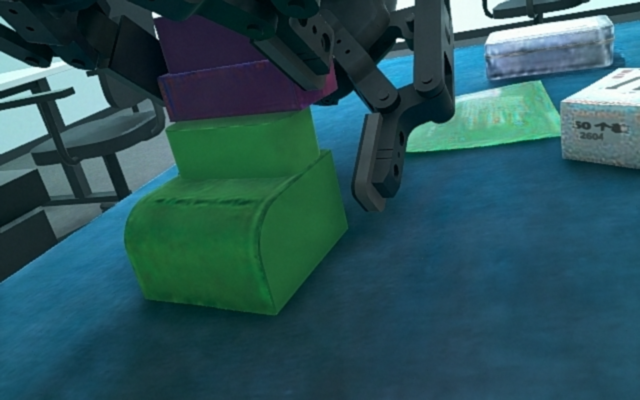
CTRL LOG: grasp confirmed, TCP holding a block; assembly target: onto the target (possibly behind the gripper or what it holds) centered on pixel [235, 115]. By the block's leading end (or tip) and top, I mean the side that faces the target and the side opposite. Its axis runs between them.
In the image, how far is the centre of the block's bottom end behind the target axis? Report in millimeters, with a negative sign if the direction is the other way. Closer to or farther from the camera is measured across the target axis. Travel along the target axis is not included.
4
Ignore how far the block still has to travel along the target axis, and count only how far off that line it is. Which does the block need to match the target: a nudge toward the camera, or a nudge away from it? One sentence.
It needs a nudge toward the camera.
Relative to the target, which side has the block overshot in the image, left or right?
Right
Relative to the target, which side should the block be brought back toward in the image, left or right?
Left
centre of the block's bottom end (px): (253, 106)
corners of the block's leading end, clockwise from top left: (169, 124), (215, 102), (338, 88), (301, 112)
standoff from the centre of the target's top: 1 mm
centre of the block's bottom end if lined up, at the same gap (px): (234, 113)
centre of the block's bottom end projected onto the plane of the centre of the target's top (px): (253, 109)
